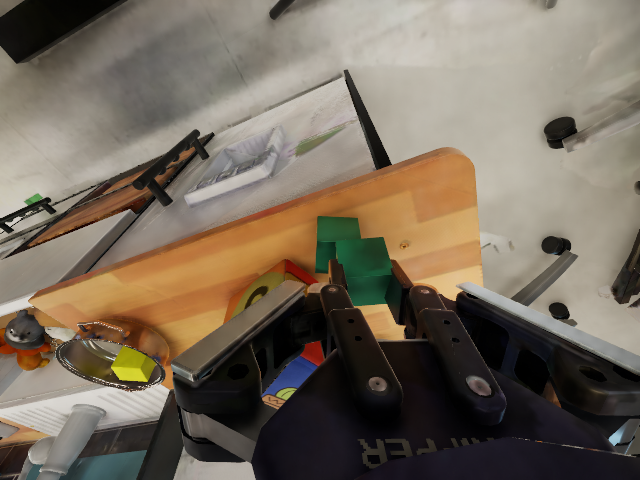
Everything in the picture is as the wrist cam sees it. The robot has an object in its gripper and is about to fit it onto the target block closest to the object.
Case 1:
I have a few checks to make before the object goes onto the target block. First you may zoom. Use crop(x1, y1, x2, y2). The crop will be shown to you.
crop(290, 180, 440, 330)
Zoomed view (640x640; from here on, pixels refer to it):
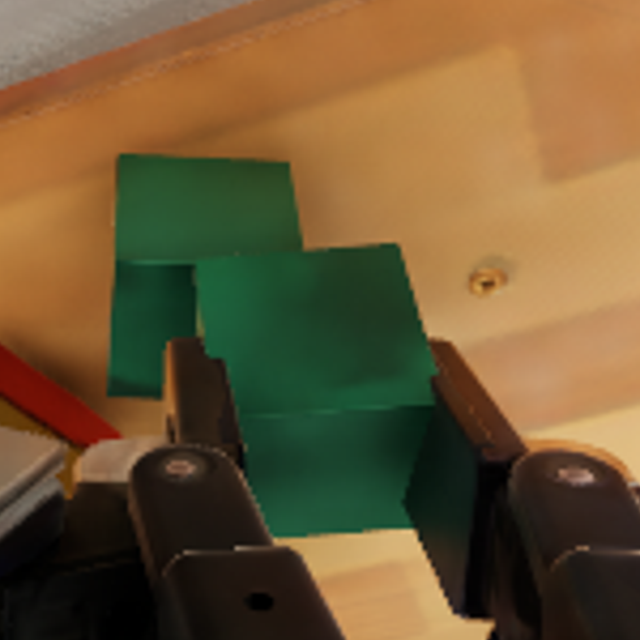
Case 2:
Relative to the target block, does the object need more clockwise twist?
Yes.
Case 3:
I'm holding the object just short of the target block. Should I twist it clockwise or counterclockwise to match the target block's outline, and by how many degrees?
Clockwise, 7 degrees.
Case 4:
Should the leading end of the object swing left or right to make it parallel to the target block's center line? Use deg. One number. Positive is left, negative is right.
-2
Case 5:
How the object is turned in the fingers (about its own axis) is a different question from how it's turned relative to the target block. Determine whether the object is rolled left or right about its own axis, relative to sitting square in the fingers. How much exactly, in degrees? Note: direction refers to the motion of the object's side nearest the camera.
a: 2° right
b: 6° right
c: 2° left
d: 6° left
d
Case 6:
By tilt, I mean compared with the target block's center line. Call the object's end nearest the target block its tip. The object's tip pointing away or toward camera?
toward
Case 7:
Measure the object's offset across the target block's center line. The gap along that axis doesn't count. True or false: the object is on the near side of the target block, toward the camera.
True
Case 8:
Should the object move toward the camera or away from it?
away
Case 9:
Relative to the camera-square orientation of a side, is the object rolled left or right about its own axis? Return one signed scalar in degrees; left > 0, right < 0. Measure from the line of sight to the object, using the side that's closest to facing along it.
-9
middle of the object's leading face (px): (294, 317)
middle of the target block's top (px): (203, 337)
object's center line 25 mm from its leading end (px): (320, 453)
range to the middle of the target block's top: 18.9 cm
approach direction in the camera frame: [0.01, -0.62, 0.78]
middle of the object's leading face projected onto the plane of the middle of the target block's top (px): (292, 303)
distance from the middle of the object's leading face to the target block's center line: 15.1 mm
